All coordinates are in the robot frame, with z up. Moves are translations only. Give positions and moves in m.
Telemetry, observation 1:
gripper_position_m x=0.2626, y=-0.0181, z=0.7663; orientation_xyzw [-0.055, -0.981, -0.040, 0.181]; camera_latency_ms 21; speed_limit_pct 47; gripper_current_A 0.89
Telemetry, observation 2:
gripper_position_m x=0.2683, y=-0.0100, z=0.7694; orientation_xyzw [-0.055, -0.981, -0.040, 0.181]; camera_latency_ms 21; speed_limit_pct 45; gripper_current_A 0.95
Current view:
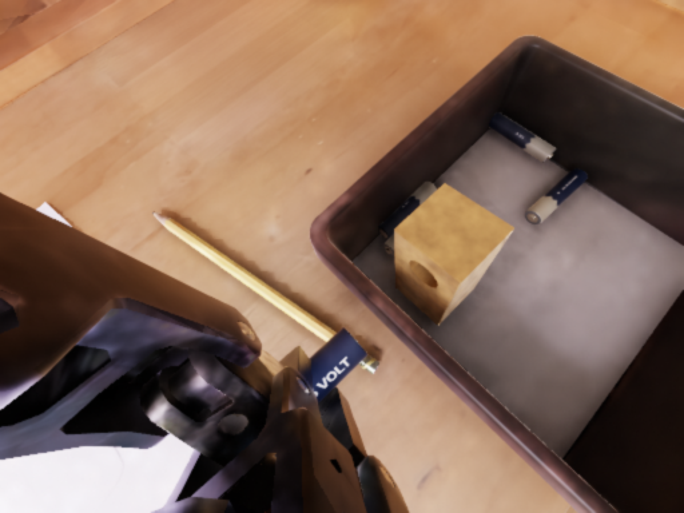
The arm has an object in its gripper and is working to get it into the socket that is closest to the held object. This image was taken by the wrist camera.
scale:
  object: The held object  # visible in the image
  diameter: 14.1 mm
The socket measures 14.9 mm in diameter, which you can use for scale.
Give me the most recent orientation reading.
[-0.055, -0.981, -0.040, 0.181]
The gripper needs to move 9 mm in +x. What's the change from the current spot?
x=0.0090, y=0.0000, z=0.0000
